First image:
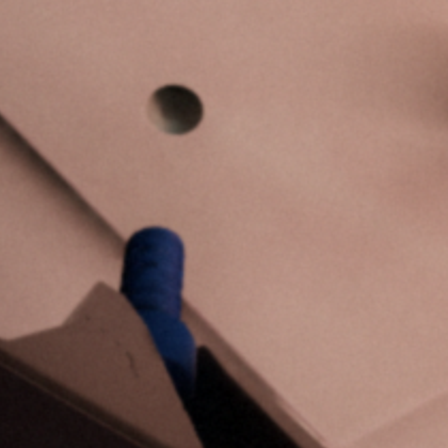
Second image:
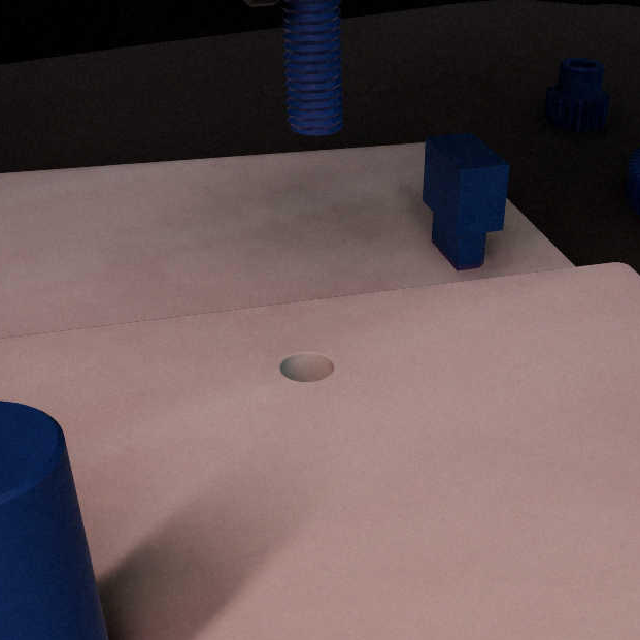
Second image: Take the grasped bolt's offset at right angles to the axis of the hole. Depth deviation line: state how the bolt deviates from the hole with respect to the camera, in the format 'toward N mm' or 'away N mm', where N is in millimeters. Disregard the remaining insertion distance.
toward 1 mm
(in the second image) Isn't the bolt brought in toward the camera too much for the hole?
Yes
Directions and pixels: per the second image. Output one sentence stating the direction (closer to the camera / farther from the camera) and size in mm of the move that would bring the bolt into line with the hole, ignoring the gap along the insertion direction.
Move it 1 mm farther from the camera.
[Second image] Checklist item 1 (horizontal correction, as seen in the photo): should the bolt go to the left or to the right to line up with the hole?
Left
